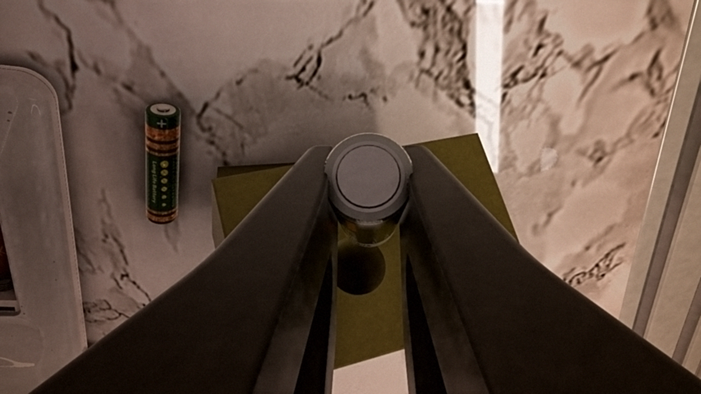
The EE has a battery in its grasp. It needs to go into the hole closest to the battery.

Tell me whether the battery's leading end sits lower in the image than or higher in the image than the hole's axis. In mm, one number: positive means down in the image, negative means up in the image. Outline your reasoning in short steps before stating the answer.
Leading end at (368, 219), hole at (356, 265)
Gap along the axis ≈ 22.6 mm
Pushed straight in, it lands at (343, 251)
Its miss has a component of 13.2 px up in the image
Scale that way ≈ 4.39 px/mm
Offset = 13.2 / 4.39 = 3.0 mm
Answer: -3.0

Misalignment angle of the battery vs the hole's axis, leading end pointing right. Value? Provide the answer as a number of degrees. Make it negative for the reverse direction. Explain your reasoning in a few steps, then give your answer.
Leading end at (368, 219)
30 mm back along its center line: (368, 193)
If it were straight, that would be at (424, 152)
The difference has a component of 54.3 px left
At about 7.19 px/mm, that's 54.3 / 7.19 = 7.6 mm
Its back end leans asin(7.6 / 30) = 15° that way, so its leading end points right
Answer: +15

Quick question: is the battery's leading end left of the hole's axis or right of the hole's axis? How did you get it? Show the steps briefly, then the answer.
Leading end at (368, 219), hole at (356, 265)
Gap along the axis ≈ 22.6 mm
Pushed straight in, it lands at (343, 251)
Its miss has a component of 13.9 px left
Scale that way ≈ 4.41 px/mm
Offset = 13.9 / 4.41 = 3.2 mm
Answer: left

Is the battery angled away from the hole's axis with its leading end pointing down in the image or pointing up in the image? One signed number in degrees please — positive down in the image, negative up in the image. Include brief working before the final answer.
Leading end at (368, 219)
30 mm back along its center line: (368, 193)
If it were straight, that would be at (424, 152)
The difference has a component of 42.2 px down in the image
At about 6.87 px/mm, that's 42.2 / 6.87 = 6.1 mm
Its back end leans asin(6.1 / 30) = 12° that way, so its leading end points up in the image
Answer: -12

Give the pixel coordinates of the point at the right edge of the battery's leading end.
(396, 221)

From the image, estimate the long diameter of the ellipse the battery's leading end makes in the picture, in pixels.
55

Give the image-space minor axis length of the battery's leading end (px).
54

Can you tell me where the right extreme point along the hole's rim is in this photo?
(385, 266)

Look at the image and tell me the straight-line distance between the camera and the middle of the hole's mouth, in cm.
12.4 cm

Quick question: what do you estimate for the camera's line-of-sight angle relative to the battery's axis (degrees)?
7

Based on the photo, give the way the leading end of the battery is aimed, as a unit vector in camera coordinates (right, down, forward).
[0.03, 0.16, 0.99]
